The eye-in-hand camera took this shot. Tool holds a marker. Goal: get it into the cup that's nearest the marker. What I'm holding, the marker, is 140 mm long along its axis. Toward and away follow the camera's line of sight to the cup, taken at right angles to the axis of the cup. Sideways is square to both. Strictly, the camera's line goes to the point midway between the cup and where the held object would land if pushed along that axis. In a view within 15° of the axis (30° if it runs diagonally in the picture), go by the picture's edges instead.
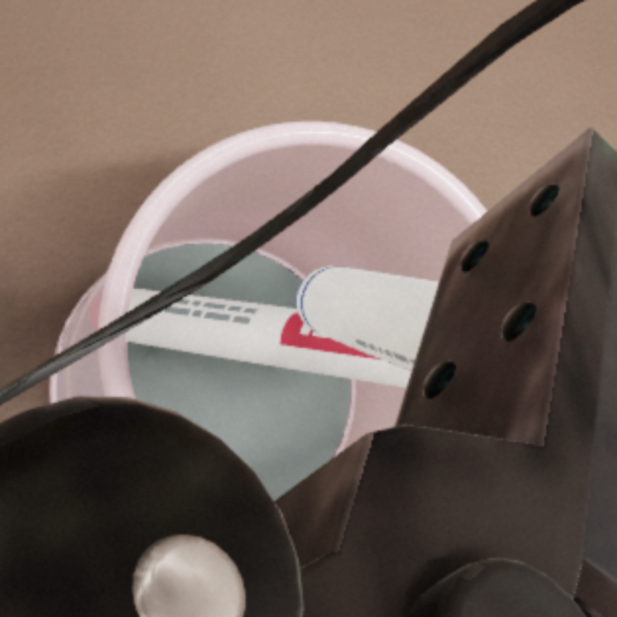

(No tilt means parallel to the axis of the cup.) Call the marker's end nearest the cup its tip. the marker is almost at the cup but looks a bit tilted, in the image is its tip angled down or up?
its tip is angled up.

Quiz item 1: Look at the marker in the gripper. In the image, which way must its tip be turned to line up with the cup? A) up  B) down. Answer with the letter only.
B

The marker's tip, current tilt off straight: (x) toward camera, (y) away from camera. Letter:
y

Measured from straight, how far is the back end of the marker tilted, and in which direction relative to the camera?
9°, toward the camera

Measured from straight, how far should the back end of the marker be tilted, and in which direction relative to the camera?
9°, away from the camera

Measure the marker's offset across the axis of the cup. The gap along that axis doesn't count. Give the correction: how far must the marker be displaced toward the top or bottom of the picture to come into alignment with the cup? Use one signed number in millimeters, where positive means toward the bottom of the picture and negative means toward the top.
+8 mm
